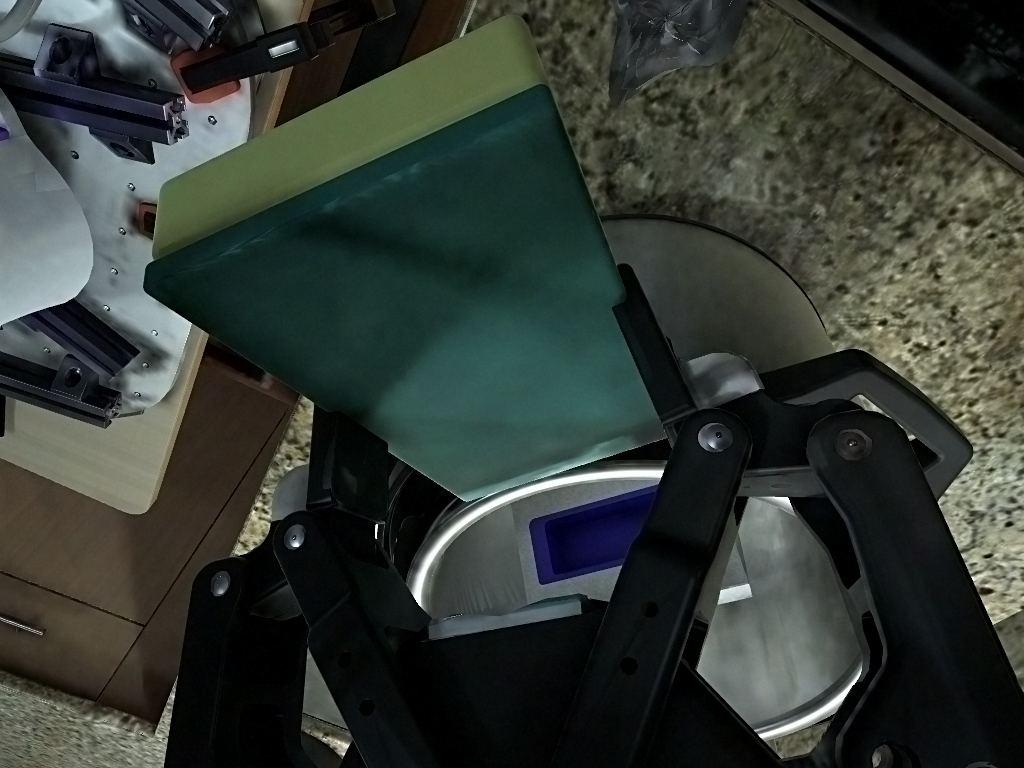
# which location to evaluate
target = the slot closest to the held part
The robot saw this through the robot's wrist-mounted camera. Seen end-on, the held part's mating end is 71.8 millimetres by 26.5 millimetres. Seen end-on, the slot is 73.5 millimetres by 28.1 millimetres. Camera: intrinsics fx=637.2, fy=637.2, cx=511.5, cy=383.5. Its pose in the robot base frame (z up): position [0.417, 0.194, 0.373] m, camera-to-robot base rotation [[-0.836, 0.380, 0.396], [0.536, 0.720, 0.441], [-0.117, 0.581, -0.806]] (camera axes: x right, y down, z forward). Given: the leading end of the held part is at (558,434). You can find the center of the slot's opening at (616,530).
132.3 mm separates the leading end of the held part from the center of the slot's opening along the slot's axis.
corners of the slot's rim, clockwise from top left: (543,522), (680,484), (697,539), (553,575)
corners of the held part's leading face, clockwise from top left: (453,433), (654,364), (679,435), (465,503)
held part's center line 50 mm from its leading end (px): (504,366)
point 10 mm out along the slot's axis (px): (612,525)
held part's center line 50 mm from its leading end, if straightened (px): (502,366)
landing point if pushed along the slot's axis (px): (636,526)
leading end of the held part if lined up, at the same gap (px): (529,440)
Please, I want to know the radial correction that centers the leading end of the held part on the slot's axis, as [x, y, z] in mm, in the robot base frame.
[10.0, -2.1, 0.2]
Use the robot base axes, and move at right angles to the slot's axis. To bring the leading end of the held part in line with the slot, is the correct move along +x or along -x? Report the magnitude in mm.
+x, 10 mm
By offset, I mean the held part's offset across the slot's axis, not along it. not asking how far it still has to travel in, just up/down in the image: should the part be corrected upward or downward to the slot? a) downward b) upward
a
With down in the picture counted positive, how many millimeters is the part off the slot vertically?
-1 mm
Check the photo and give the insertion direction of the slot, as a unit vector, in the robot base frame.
[0.19, 0.86, -0.48]
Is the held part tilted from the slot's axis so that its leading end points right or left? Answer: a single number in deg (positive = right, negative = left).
-1
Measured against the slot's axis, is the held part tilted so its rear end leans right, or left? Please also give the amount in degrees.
right, 1°
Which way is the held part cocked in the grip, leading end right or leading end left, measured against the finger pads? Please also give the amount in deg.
left, 1°
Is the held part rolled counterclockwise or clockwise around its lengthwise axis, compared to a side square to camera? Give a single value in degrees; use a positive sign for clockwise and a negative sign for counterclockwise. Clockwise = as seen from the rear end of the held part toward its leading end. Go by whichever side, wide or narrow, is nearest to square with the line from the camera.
+22
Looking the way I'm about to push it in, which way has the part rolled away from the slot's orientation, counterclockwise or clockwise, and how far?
Counterclockwise, 2°.
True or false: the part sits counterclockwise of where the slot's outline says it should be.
True.
